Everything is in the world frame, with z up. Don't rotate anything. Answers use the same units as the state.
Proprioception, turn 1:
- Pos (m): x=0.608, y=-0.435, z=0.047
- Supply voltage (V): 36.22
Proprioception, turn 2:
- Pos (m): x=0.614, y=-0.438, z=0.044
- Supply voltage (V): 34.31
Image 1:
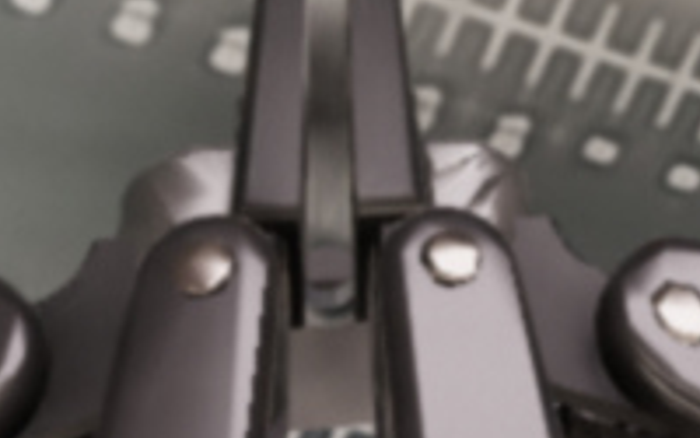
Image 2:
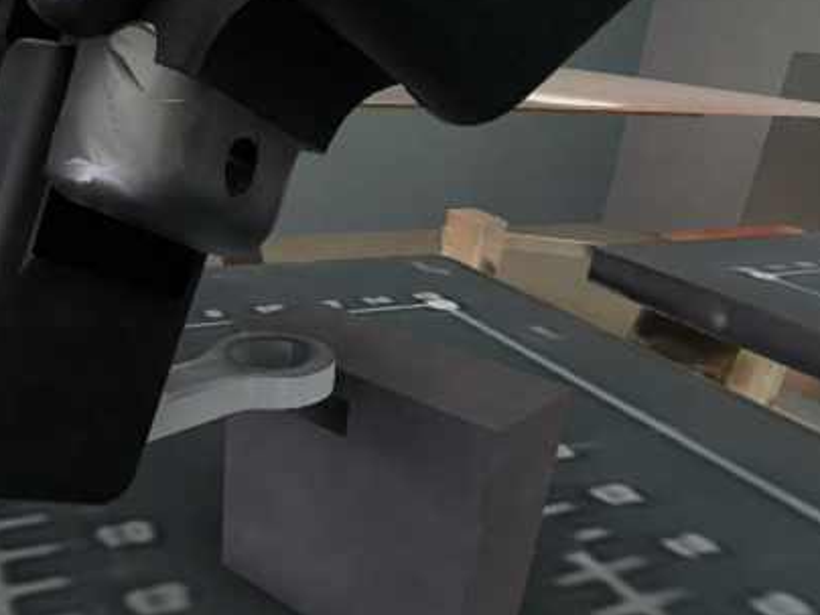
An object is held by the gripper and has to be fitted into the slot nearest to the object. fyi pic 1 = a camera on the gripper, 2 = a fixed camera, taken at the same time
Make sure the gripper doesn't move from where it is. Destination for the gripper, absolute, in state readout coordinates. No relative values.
x=0.614, y=-0.438, z=0.044

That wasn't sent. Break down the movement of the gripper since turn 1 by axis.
x=0.006, y=-0.003, z=-0.003

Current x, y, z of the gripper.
x=0.614, y=-0.438, z=0.044
